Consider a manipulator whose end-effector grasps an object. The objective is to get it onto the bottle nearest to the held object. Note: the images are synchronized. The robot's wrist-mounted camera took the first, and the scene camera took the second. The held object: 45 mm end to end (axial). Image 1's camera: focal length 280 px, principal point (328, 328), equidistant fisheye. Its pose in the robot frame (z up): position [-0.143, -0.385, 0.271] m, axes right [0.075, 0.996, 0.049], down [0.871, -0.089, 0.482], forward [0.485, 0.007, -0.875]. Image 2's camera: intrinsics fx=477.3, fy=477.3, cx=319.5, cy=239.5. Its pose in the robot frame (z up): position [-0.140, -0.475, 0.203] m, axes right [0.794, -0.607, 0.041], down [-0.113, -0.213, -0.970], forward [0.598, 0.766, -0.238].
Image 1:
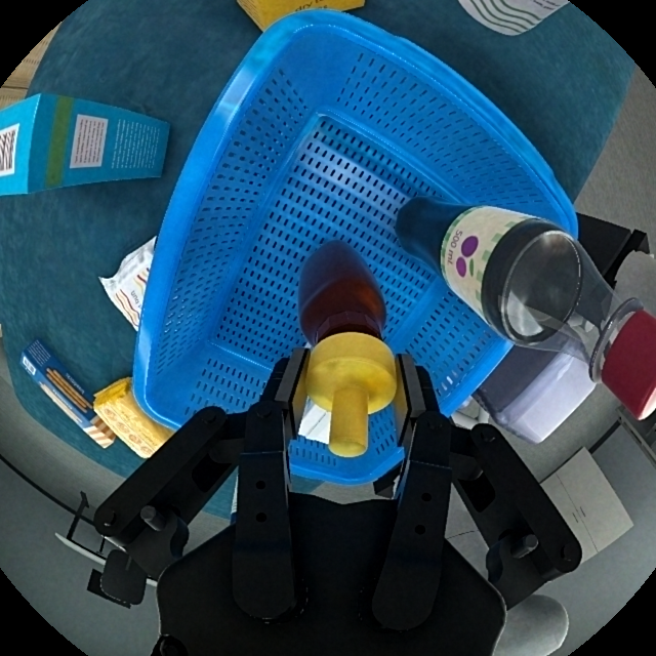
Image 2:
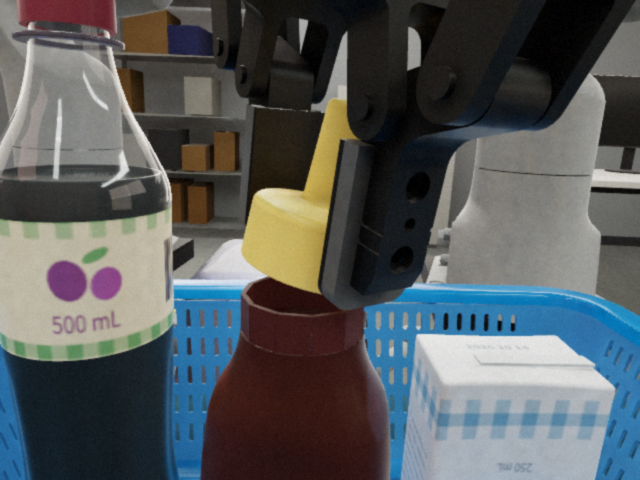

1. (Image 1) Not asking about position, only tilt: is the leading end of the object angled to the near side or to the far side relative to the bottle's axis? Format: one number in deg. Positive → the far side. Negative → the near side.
-8

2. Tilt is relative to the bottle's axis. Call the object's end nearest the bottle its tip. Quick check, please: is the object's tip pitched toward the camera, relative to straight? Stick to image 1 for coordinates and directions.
Yes

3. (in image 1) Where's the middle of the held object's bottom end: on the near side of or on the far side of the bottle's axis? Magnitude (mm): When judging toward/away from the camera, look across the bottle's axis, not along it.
2.5 mm to the far side

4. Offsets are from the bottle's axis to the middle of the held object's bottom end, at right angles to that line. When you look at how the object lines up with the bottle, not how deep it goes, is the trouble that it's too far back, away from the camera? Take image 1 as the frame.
Yes

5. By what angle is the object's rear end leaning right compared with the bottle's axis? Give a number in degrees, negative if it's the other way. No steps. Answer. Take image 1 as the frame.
-10
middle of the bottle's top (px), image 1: (350, 351)
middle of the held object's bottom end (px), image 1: (351, 364)
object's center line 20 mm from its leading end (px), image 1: (350, 398)
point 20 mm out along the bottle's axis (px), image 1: (355, 377)
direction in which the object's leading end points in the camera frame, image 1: [0.09, -0.62, 0.78]
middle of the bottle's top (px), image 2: (303, 292)
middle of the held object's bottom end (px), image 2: (312, 266)
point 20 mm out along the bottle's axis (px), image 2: (306, 222)
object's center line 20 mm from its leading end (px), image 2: (331, 197)
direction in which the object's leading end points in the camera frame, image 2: [-0.26, 0.93, 0.25]
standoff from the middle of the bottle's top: 7.4 mm
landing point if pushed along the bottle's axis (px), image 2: (311, 291)
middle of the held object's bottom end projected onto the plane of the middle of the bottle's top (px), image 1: (350, 355)
